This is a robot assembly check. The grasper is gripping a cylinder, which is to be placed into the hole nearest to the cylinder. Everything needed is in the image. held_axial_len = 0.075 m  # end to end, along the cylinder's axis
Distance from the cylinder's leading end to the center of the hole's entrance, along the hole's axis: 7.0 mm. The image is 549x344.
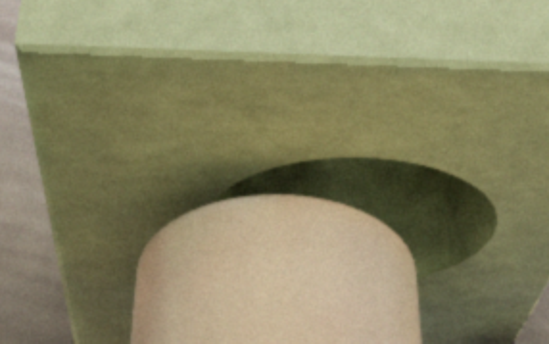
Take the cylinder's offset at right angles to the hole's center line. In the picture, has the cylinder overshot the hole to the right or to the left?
It has overshot to the left.
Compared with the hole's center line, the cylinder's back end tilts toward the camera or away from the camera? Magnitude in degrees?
8.8° toward
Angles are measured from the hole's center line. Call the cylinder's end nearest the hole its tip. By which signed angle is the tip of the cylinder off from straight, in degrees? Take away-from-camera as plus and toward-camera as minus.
+8.8°
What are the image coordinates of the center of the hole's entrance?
(349, 227)
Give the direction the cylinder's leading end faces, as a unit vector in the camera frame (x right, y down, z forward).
[0.00, -0.71, 0.70]
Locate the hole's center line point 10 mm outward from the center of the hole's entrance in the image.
(350, 295)
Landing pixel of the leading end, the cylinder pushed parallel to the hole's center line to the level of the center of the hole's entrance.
(276, 227)
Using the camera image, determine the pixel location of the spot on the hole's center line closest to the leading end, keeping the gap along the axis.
(350, 274)
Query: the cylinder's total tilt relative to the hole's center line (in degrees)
8.8
